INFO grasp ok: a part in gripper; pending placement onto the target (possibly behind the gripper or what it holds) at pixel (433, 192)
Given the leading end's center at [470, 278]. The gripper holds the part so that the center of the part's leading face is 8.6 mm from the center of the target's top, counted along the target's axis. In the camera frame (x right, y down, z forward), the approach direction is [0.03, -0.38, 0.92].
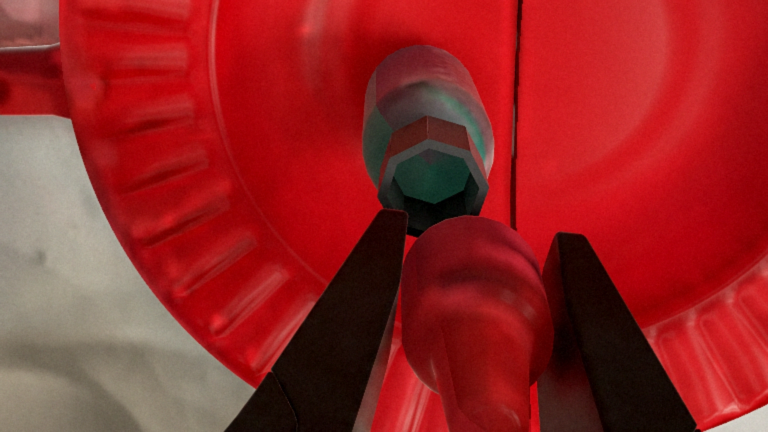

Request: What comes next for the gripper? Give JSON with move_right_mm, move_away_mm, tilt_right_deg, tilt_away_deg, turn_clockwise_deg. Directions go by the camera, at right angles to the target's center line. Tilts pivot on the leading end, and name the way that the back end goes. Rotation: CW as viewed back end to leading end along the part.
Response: {"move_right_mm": -4.0, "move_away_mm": -11.0, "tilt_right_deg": 2, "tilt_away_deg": -4, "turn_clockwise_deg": 0}
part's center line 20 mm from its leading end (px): [474, 359]
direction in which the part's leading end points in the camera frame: [0.06, -0.44, 0.89]
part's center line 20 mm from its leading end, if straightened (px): [480, 350]
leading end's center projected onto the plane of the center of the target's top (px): [466, 254]
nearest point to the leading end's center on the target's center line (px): [435, 213]
